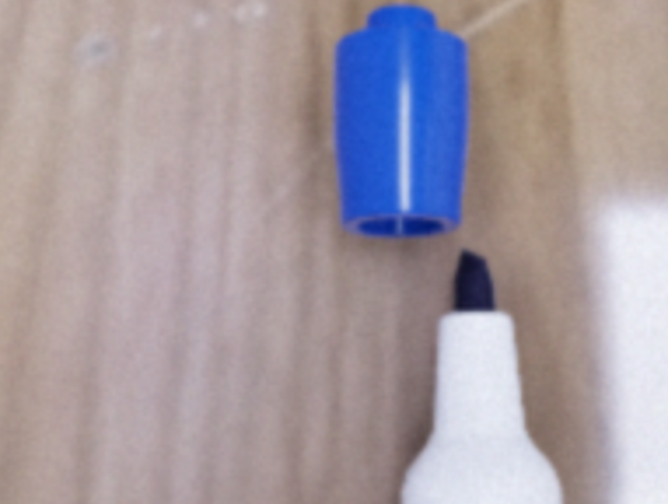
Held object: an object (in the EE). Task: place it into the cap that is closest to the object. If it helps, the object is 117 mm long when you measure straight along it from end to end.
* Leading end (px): (468, 245)
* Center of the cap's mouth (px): (401, 227)
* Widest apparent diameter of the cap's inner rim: 85 px
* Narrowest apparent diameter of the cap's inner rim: 17 px
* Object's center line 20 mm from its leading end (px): (473, 419)
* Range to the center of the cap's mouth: 13.5 cm
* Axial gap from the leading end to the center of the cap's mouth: 2.1 mm
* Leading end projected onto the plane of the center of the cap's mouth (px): (468, 229)
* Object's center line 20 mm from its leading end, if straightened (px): (473, 419)
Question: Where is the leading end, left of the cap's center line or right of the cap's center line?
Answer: Right
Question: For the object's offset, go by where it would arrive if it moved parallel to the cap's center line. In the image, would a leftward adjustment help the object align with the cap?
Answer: Yes
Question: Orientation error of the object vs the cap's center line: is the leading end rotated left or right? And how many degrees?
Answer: 0 degrees
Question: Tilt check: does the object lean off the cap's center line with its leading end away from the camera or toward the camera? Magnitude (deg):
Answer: Away, 1 degree
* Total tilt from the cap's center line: 1 degree
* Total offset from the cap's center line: 8.7 mm
